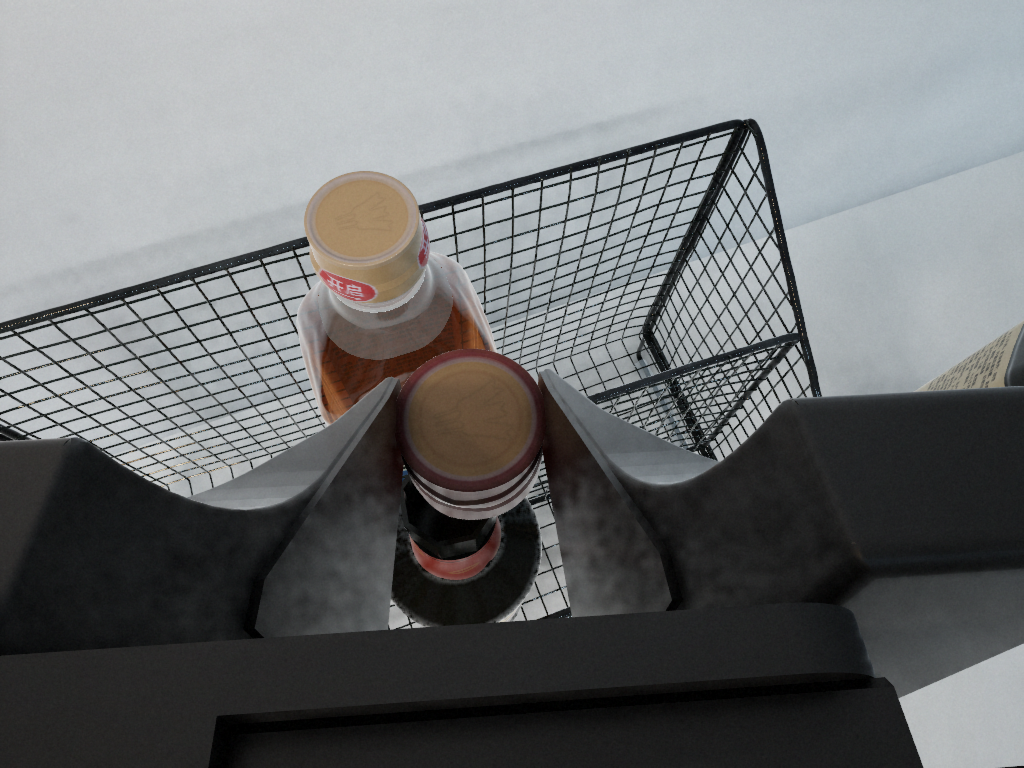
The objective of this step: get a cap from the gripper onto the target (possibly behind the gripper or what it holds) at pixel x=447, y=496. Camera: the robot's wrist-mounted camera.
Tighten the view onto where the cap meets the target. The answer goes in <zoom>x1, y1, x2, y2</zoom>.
<zoom>310, 350, 570, 610</zoom>
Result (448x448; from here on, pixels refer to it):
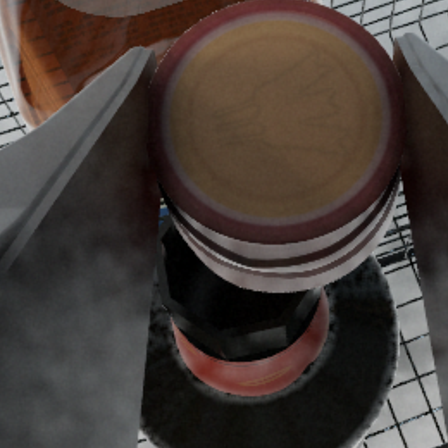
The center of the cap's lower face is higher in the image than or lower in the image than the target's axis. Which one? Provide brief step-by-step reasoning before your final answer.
Bottom at (283, 180), target at (236, 252)
Gap along the axis ≈ 26.0 mm
Pushed straight on, it lands at (287, 228)
Its miss has a component of 25.0 px toward the top of the picture
Scale that way ≈ 6.28 px/mm
Offset = 25.0 / 6.28 = 4.0 mm
Answer: Higher
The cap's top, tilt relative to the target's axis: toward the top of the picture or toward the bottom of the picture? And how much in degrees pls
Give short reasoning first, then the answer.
Bottom at (283, 180)
20 mm back along its center line: (276, 127)
If it were straight, that would be at (279, 133)
The difference has a component of 6.1 px toward the top of the picture
At about 7.81 px/mm, that's 6.1 / 7.81 = 0.8 mm
Its top leans asin(0.8 / 20) = 2° that way, so its bottom points toward the bottom of the picture
Answer: 2° up
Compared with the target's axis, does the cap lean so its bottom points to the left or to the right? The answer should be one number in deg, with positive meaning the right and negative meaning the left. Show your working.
Bottom at (283, 180)
20 mm back along its center line: (276, 127)
If it were straight, that would be at (279, 133)
The difference has a component of 3.0 px to the left
At about 8.25 px/mm, that's 3.0 / 8.25 = 0.4 mm
Its top leans asin(0.4 / 20) = 1° that way, so its bottom points to the right
Answer: +1
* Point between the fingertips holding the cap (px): (267, 63)
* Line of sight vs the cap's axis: 19°
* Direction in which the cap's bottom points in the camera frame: [-0.01, 0.42, 0.91]
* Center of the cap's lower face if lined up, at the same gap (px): (225, 208)
